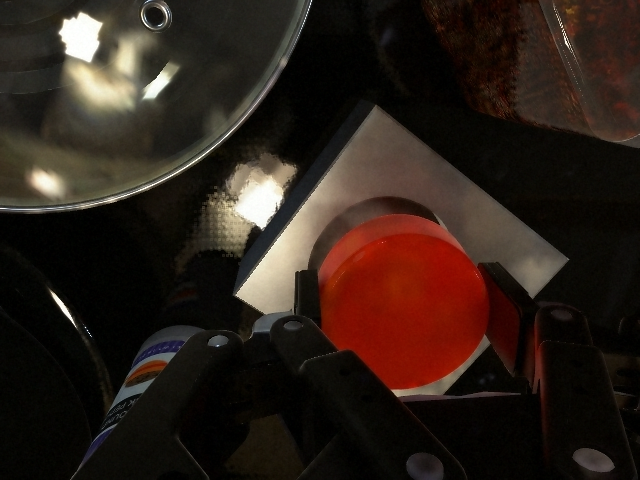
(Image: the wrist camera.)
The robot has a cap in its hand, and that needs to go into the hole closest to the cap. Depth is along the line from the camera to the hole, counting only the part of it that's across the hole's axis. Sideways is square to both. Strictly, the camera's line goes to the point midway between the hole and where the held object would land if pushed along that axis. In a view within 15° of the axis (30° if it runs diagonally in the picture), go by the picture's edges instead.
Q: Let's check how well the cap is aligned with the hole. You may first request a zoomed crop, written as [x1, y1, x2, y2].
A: [260, 110, 510, 360]
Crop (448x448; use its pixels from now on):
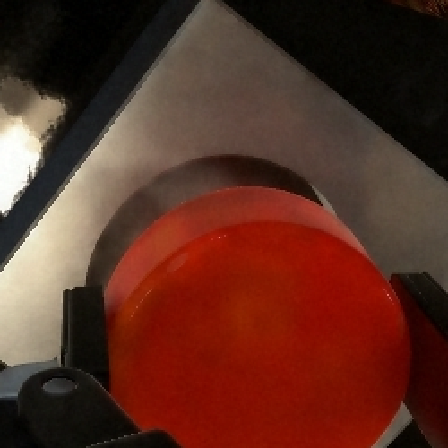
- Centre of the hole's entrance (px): (218, 285)
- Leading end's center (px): (237, 321)
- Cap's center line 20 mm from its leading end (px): (255, 367)
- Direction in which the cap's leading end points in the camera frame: [-0.03, -0.32, 0.95]
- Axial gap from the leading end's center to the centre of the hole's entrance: 12.9 mm
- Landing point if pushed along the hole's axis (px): (225, 296)
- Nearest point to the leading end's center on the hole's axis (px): (229, 310)
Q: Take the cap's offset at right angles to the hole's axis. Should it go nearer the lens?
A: Yes
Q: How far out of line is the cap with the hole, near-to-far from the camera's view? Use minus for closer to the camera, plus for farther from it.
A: +2.9 mm
